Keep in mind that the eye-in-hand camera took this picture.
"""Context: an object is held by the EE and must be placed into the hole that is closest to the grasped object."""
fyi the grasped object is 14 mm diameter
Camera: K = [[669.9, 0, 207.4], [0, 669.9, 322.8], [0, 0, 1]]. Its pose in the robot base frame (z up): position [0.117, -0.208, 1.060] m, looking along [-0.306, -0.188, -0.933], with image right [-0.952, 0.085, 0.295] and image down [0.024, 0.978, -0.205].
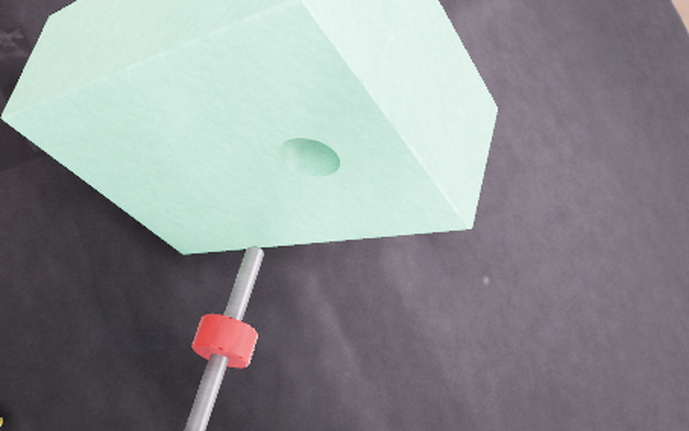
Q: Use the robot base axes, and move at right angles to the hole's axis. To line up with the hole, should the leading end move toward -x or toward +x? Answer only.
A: -x

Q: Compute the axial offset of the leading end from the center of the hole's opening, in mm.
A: 31.8

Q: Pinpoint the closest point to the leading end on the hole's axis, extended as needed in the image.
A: (276, 263)

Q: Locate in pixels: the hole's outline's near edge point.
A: (315, 140)

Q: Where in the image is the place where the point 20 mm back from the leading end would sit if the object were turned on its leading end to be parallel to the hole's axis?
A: (232, 322)

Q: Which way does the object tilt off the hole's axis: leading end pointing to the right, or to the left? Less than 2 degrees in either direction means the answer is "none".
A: none

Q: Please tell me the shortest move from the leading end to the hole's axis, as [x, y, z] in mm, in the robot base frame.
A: [-6.4, 2.8, -3.2]

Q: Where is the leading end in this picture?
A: (256, 248)

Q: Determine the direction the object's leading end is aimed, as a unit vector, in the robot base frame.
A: [-0.41, -0.91, 0.02]

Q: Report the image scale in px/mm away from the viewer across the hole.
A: 2.1

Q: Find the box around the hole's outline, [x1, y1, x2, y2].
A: [278, 138, 340, 176]

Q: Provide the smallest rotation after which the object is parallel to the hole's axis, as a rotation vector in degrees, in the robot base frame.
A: [1, 0, 1]

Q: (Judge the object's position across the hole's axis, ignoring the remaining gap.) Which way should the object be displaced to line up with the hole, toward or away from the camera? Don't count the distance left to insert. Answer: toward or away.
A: away

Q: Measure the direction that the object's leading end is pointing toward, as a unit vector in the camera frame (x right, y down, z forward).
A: [0.32, -0.91, 0.28]

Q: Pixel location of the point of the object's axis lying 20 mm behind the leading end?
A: (231, 322)

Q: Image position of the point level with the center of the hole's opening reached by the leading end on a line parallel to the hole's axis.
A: (290, 141)
